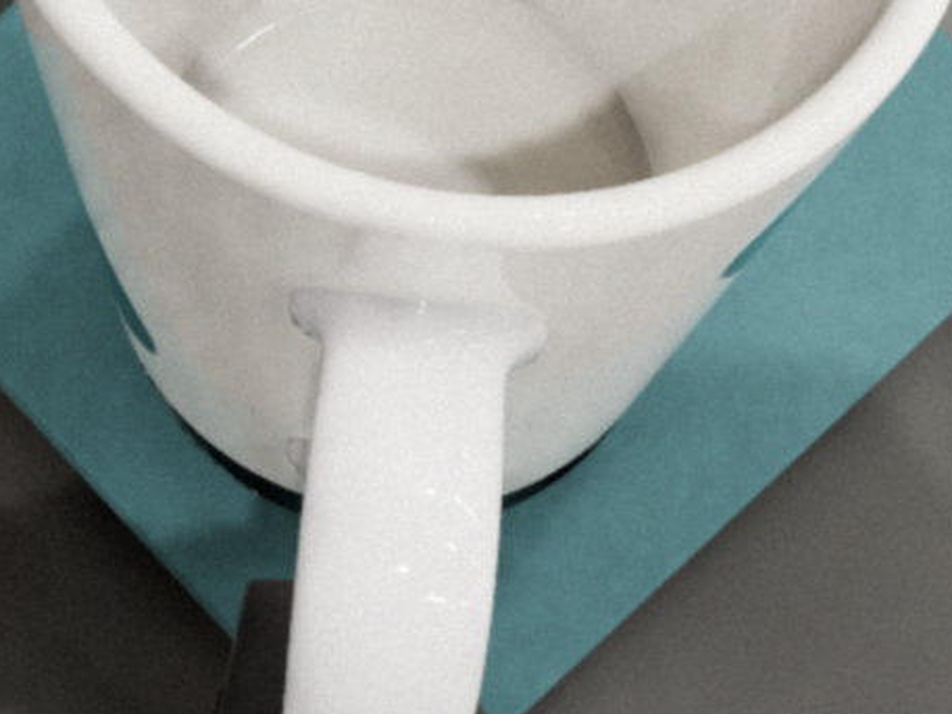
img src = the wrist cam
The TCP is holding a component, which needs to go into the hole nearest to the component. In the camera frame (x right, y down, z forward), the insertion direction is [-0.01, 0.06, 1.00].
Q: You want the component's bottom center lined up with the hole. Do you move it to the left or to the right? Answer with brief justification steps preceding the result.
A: Bottom at (399, 233), hole at (396, 255)
Gap along the axis ≈ 13.5 mm
Pushed straight in, it lands at (402, 253)
Its miss has a component of 5.9 px to the right
Scale that way ≈ 6.42 px/mm
Offset = 5.9 / 6.42 = 0.9 mm
=> left
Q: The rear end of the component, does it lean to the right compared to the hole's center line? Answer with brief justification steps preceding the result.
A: Bottom at (399, 233)
50 mm back along its center line: (429, 70)
If it were straight, that would be at (384, 137)
The difference has a component of 45.0 px to the right
At about 8.61 px/mm, that's 45.0 / 8.61 = 5.2 mm
Its rear end leans asin(5.2 / 50) = 6° that way, so its bottom points to the left
=> yes
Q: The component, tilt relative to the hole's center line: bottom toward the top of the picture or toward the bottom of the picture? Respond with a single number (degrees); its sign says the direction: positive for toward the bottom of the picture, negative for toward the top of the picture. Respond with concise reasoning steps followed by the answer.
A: Bottom at (399, 233)
50 mm back along its center line: (429, 70)
If it were straight, that would be at (384, 137)
The difference has a component of 69.8 px toward the top of the picture
At about 8.47 px/mm, that's 69.8 / 8.47 = 8.2 mm
Its rear end leans asin(8.2 / 50) = 9° that way, so its bottom points toward the bottom of the picture
=> 9
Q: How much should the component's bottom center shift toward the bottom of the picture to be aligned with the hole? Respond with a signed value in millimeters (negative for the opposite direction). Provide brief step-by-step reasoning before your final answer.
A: Bottom at (399, 233), hole at (396, 255)
Gap along the axis ≈ 13.5 mm
Pushed straight in, it lands at (402, 253)
Its miss has a component of 2.4 px toward the top of the picture
Scale that way ≈ 6.35 px/mm
Offset = 2.4 / 6.35 = 0.4 mm
=> 0.4
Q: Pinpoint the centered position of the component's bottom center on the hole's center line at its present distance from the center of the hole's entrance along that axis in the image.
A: (392, 236)
